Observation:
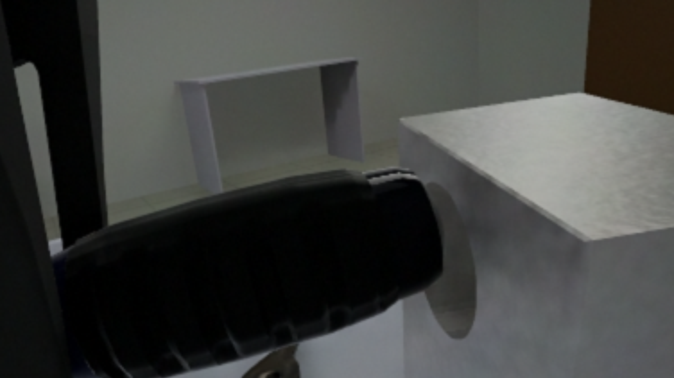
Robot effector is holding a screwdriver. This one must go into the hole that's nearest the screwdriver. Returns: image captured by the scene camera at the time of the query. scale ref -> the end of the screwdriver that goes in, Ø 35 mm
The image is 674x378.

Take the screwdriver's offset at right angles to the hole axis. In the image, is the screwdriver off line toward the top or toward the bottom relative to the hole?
Toward the top

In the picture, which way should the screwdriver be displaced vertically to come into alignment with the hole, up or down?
Down

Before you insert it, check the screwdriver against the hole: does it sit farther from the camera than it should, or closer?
Closer

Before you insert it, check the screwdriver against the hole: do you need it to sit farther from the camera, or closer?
Farther

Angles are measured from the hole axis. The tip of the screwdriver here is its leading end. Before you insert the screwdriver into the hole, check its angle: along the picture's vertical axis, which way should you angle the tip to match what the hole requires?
Down

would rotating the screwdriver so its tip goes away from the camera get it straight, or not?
yes
